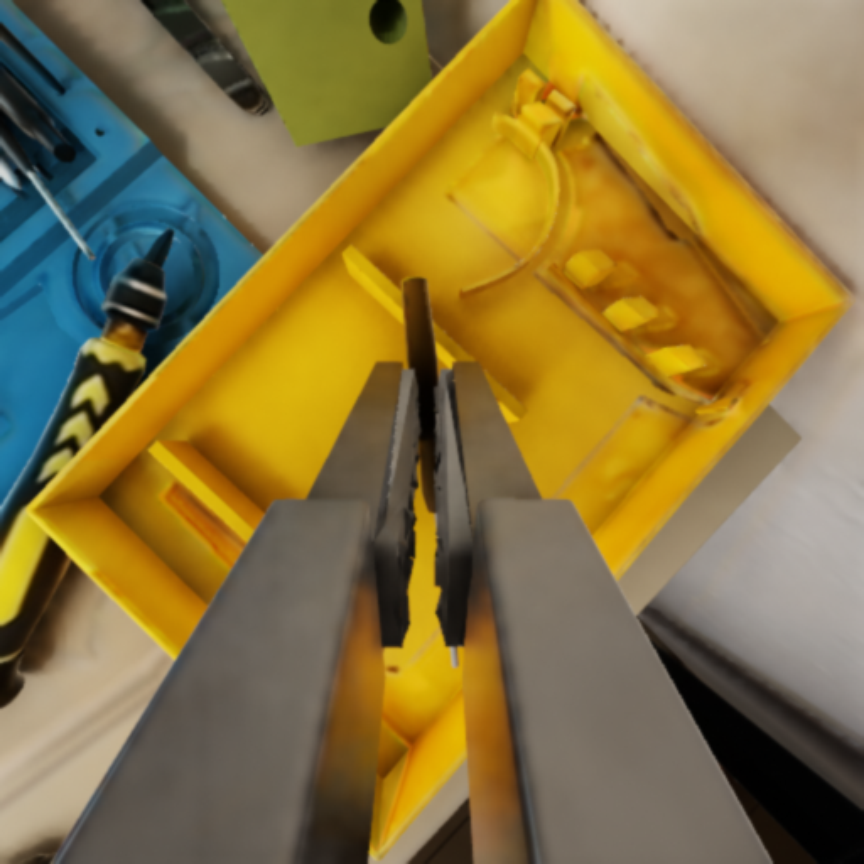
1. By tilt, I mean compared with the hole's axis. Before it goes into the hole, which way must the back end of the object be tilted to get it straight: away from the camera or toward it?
The back end must be tilted 25.1° toward the camera.
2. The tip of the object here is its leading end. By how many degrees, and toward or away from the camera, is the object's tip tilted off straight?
25.1 degrees, toward the camera.
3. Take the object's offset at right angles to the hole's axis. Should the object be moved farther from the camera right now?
Yes
